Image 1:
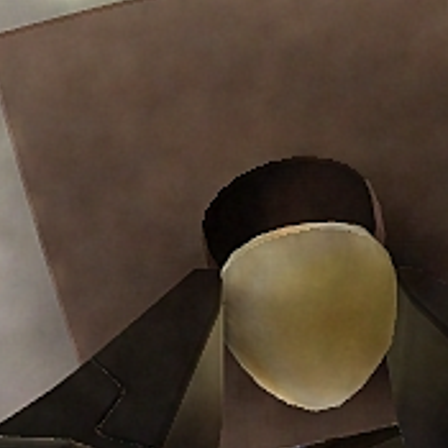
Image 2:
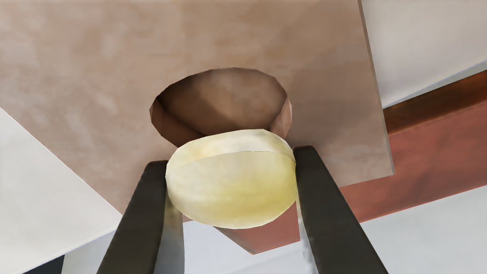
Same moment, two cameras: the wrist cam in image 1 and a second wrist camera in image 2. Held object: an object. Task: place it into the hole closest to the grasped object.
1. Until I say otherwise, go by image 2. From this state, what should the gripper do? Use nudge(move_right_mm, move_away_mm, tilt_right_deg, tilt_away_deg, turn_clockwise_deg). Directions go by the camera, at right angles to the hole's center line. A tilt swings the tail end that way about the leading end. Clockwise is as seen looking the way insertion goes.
nudge(-1.7, -4.2, -1, -11, 0)
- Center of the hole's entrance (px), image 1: (299, 256)
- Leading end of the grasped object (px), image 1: (310, 297)
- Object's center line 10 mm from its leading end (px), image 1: (317, 338)
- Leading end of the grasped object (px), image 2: (238, 157)
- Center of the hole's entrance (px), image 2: (227, 124)
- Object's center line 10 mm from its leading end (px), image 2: (241, 206)
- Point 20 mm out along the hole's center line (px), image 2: (231, 214)
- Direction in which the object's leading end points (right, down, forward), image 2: [-0.08, -0.89, 0.46]
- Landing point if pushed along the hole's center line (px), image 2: (236, 137)
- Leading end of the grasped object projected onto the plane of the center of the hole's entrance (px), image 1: (307, 284)
